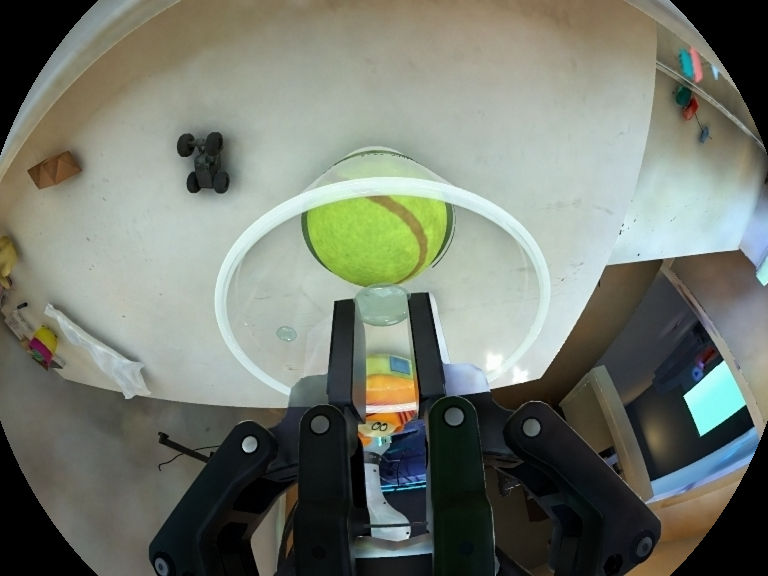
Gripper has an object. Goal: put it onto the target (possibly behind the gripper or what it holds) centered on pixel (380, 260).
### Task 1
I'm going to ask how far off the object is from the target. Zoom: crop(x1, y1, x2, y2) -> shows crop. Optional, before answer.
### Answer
crop(310, 190, 450, 330)
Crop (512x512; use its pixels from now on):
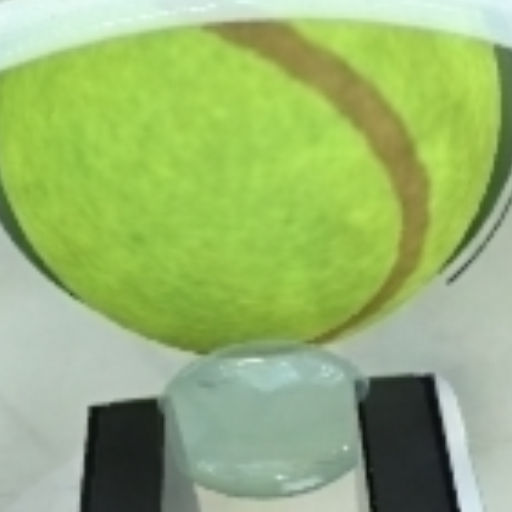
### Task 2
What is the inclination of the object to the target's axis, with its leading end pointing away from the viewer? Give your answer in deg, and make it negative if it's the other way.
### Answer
-8
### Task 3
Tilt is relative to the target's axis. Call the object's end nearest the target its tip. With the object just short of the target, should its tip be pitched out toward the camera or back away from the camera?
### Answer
Back away from the camera
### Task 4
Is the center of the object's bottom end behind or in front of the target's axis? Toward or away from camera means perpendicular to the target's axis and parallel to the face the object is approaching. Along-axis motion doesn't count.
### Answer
behind
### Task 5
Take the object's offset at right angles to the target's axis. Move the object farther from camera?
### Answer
No
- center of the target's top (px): (256, 258)
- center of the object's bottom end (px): (265, 397)
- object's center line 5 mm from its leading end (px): (268, 441)
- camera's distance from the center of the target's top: 10.5 cm
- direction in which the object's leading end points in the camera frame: [-0.05, -0.78, 0.62]
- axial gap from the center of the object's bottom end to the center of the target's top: 16.4 mm
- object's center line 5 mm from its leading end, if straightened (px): (268, 437)
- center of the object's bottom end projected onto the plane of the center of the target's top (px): (257, 286)
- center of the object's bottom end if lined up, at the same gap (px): (265, 368)
